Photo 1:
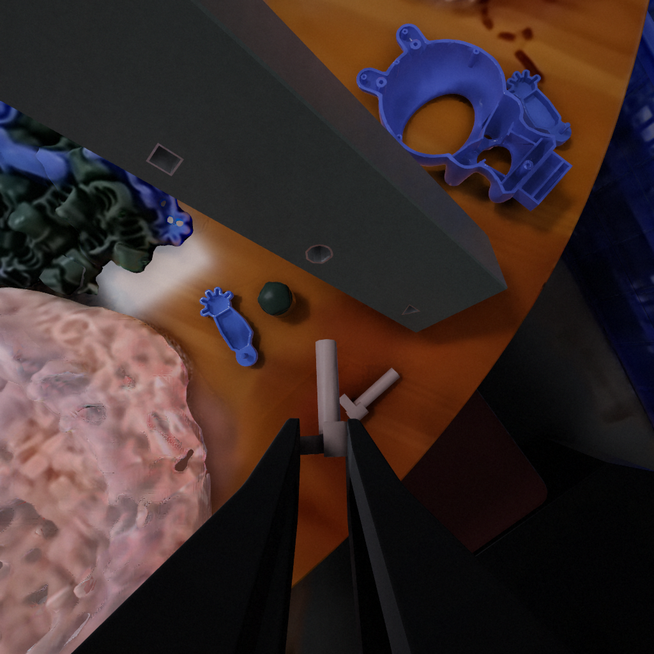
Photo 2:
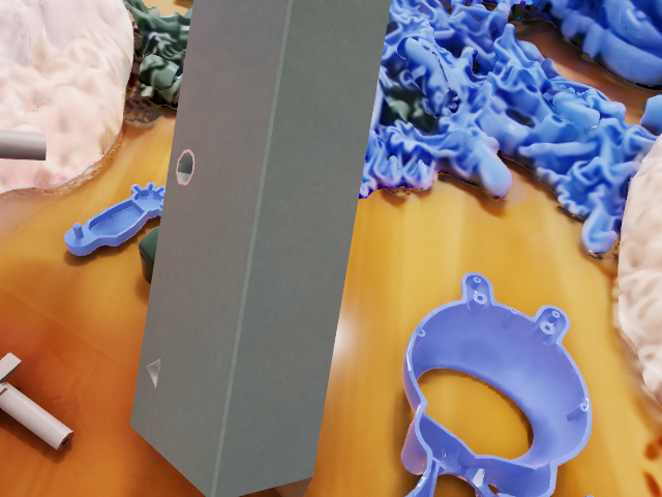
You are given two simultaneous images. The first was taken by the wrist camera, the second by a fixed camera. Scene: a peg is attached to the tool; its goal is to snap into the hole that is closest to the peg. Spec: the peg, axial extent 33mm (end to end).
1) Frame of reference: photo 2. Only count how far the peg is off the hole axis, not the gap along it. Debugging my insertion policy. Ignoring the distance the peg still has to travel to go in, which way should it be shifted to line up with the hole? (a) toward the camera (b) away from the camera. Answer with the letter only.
a
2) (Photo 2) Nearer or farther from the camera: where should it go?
nearer
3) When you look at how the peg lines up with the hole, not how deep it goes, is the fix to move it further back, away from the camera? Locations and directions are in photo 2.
No
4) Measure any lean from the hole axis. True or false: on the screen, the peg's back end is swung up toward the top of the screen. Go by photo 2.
False
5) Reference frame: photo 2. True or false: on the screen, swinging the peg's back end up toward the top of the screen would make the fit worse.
False
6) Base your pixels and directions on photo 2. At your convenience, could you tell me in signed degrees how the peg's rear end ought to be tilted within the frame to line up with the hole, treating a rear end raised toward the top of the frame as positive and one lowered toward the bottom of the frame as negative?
+8°
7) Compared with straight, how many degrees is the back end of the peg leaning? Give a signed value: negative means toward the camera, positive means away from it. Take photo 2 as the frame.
+9°
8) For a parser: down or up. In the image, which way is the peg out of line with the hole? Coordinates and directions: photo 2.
down
